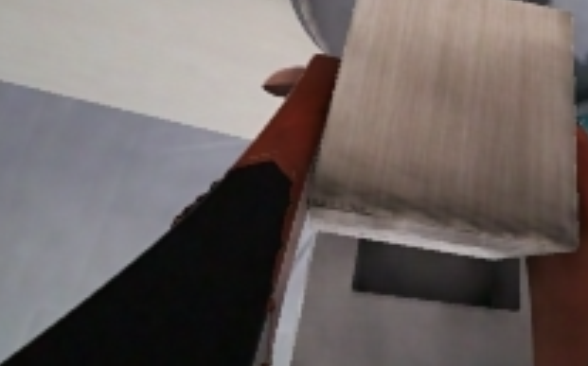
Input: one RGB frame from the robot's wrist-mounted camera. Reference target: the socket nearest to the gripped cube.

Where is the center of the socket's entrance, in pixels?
[444, 207]

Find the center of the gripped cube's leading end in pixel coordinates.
[416, 148]

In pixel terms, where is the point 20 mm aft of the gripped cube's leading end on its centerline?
[431, 129]

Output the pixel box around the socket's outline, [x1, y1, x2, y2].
[351, 115, 520, 312]

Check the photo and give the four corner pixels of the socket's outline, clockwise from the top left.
[378, 115], [519, 140], [520, 312], [351, 290]

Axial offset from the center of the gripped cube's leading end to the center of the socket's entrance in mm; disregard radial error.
Hard to tell at this size: about 15 to 34 mm. A closer look would settle it.

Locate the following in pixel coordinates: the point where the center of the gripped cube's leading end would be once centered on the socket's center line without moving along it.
[472, 189]

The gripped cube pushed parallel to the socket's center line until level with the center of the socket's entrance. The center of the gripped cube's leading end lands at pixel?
[397, 170]

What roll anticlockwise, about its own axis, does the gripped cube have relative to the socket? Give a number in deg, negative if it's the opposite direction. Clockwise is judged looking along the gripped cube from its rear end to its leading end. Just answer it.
-1

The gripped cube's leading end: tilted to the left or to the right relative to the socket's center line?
right

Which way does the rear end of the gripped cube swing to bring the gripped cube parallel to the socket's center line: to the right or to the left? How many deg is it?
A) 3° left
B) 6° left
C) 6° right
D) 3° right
D

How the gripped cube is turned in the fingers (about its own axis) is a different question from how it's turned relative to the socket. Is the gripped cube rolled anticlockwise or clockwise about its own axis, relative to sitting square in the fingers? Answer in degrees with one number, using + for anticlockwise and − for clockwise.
-1

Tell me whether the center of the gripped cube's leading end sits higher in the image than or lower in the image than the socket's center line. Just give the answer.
higher

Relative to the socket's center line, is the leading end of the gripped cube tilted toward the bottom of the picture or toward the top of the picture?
up
